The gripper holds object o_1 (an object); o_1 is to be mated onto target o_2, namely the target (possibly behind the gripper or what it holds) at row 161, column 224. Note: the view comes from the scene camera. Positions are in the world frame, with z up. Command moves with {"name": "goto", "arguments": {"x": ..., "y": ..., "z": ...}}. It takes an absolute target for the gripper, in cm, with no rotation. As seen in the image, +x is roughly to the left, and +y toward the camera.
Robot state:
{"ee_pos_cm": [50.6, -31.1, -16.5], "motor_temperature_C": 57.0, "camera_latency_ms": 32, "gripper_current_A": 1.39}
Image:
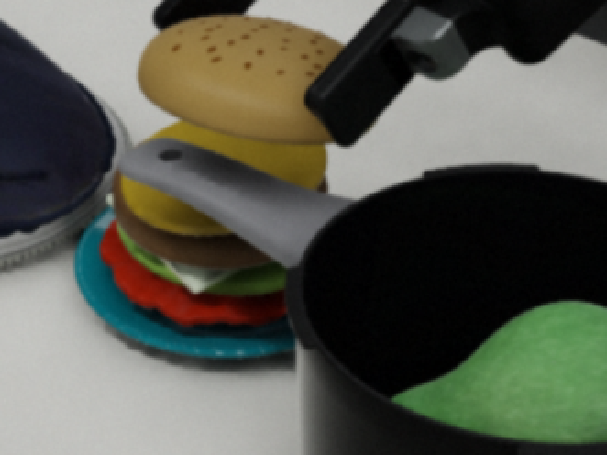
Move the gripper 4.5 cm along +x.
{"name": "goto", "arguments": {"x": 55.1, "y": -31.1, "z": -16.5}}
